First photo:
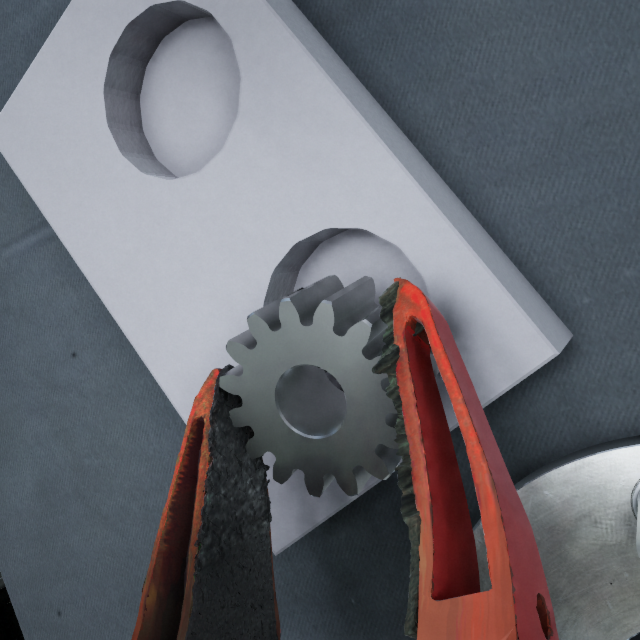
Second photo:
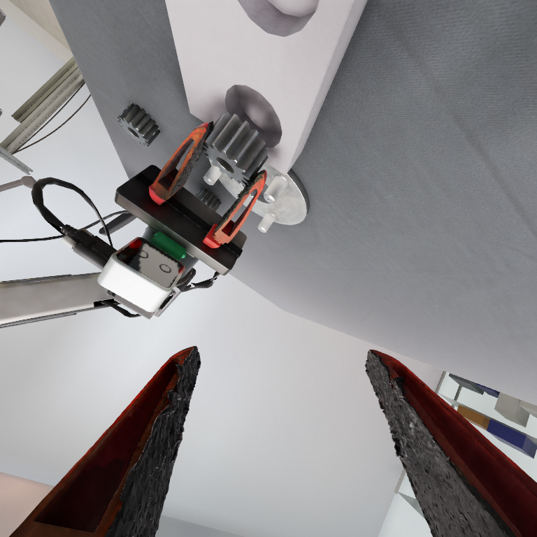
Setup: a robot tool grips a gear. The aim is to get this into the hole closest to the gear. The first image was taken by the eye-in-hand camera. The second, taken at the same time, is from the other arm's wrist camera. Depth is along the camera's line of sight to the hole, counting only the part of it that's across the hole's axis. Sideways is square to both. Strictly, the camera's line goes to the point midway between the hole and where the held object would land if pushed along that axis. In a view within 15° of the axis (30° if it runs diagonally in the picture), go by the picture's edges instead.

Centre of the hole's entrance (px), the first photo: (343, 321)
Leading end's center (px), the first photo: (353, 363)
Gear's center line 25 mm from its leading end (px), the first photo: (310, 401)
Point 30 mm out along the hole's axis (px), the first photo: (283, 339)
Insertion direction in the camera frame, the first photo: [0.45, -0.12, 0.89]
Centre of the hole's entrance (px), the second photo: (253, 119)
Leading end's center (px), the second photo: (245, 137)
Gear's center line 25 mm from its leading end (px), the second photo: (225, 165)
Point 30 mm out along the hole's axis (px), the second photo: (229, 151)
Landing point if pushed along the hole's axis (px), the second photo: (251, 129)
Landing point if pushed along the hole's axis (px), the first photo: (366, 357)
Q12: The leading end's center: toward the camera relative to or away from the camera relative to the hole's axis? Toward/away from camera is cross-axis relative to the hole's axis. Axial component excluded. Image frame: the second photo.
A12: Away
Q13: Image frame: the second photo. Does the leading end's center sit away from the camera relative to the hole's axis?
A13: Yes
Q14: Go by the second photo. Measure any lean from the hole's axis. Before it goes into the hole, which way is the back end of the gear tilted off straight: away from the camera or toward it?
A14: The back end is tilted 8° away from the camera.
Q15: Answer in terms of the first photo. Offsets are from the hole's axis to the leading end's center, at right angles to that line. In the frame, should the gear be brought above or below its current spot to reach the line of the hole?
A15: Above
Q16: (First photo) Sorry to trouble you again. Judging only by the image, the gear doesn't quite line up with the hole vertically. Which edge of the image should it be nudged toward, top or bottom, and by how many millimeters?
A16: Top, 10.2 mm
